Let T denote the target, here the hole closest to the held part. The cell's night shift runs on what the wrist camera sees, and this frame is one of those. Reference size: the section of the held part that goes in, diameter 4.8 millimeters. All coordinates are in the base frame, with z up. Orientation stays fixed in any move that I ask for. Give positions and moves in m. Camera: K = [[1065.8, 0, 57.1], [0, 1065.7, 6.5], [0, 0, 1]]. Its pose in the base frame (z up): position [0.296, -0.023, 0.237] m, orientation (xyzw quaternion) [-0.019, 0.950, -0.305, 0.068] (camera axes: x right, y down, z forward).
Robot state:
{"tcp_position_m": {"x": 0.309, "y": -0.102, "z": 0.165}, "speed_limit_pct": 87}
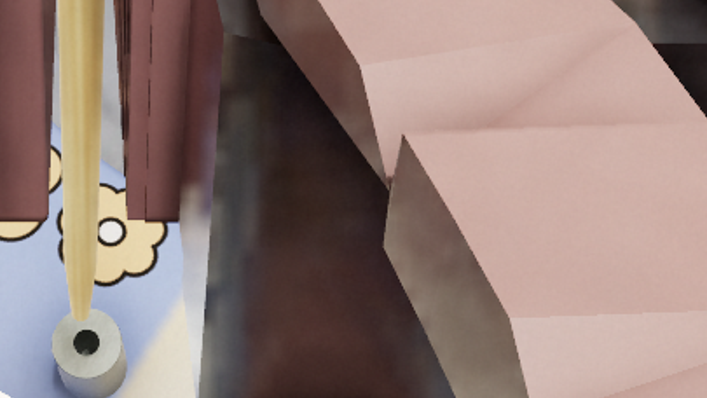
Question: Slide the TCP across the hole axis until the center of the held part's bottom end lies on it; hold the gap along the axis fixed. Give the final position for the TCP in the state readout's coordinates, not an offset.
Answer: {"x": 0.309, "y": -0.101, "z": 0.165}

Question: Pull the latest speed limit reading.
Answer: 87%

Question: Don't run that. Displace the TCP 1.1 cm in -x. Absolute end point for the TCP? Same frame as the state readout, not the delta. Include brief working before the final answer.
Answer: Now at {"x": 0.309, "y": -0.102, "z": 0.165}
Move by {"x": -0.011, "y": 0.000, "z": 0.000}
x: 0.309 - 0.011 = 0.298
y: -0.102 + 0.000 = -0.102
z: 0.165 + 0.000 = 0.165
=> {"x": 0.298, "y": -0.102, "z": 0.165}
